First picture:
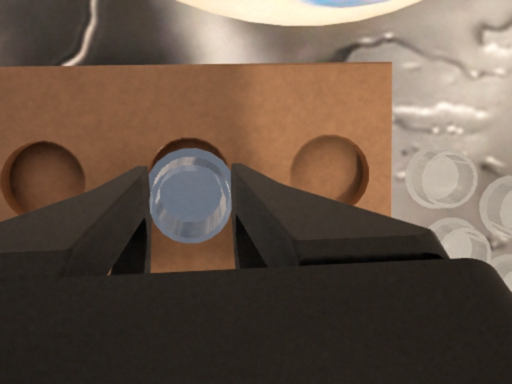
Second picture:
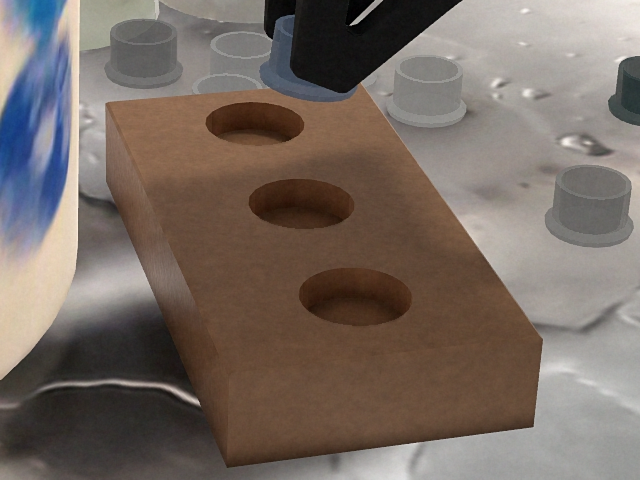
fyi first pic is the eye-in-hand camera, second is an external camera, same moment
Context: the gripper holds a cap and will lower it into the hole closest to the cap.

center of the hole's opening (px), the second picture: (301, 203)

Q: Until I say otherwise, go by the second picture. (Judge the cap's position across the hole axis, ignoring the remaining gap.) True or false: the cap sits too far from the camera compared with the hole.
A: True

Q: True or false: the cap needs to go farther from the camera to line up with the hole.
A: False
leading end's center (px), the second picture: (307, 83)
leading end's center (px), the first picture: (190, 191)

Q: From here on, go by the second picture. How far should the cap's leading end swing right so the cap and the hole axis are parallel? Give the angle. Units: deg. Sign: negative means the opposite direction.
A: 7

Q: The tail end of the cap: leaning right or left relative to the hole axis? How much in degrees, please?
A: 7° right
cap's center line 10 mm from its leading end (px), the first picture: (190, 201)
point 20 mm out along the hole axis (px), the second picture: (304, 126)
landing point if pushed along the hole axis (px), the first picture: (194, 180)

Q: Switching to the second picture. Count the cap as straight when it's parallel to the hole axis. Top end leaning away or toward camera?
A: away

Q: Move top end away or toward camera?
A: toward
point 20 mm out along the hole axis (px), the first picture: (186, 184)
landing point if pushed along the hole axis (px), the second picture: (302, 199)
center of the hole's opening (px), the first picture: (188, 178)

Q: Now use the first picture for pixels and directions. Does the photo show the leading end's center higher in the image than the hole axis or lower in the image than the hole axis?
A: lower

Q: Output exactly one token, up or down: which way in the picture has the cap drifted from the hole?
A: down
